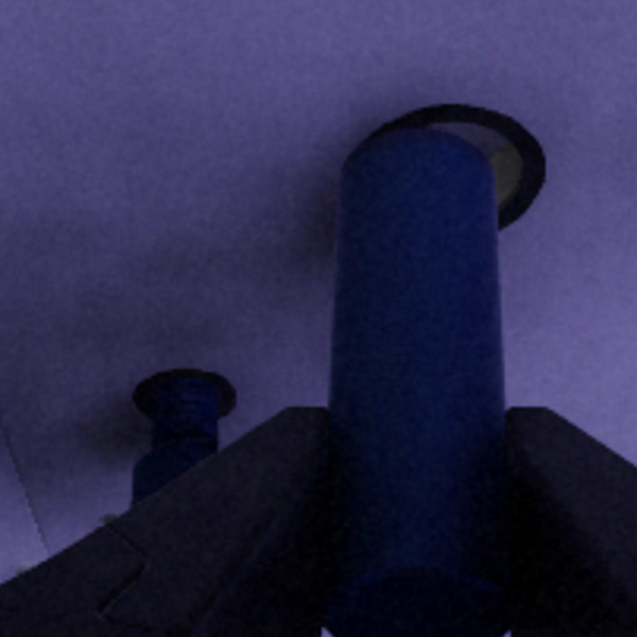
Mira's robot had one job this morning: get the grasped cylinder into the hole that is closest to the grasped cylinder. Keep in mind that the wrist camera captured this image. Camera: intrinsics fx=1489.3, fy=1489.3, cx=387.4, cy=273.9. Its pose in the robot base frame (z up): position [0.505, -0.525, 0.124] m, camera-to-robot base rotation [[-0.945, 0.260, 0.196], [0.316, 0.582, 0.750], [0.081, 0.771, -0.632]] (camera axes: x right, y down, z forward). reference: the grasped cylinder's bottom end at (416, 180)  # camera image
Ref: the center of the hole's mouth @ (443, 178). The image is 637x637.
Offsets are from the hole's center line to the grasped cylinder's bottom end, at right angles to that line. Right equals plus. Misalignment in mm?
-2.8 mm
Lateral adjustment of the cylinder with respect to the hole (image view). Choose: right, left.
Right
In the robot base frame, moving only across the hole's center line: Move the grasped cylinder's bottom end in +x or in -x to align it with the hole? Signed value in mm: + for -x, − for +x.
1.7
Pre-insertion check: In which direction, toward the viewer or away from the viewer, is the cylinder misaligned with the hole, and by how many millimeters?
Toward the viewer, 5.4 mm
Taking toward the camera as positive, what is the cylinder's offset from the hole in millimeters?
5.4 mm
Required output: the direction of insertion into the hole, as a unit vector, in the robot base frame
[0.00, 0.00, -1.00]
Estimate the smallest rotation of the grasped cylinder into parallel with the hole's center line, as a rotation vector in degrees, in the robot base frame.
[-3, -5, 0]
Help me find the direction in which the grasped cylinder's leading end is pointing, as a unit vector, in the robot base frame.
[-0.09, 0.04, -1.00]
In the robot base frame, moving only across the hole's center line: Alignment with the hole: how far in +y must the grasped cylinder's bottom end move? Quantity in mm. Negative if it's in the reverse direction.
5.8
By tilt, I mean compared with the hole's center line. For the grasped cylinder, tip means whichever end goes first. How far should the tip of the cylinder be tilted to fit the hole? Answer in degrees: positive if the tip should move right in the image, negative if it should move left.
-5°
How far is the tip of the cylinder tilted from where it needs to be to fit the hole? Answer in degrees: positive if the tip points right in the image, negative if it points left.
+5°
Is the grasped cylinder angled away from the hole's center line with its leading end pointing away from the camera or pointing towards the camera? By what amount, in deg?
1° away
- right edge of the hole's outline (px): (523, 167)
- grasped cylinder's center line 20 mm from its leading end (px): (416, 334)
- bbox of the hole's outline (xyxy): [364, 121, 522, 231]
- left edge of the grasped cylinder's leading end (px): (339, 185)
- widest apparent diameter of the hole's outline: 159 px
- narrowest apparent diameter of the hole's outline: 108 px
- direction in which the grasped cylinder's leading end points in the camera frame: [0.02, -0.76, 0.65]
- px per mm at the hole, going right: 9.3
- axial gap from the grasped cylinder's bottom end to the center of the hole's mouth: 4.7 mm
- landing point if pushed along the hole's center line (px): (412, 148)
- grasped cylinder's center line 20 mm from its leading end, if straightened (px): (436, 335)
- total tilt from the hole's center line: 6°
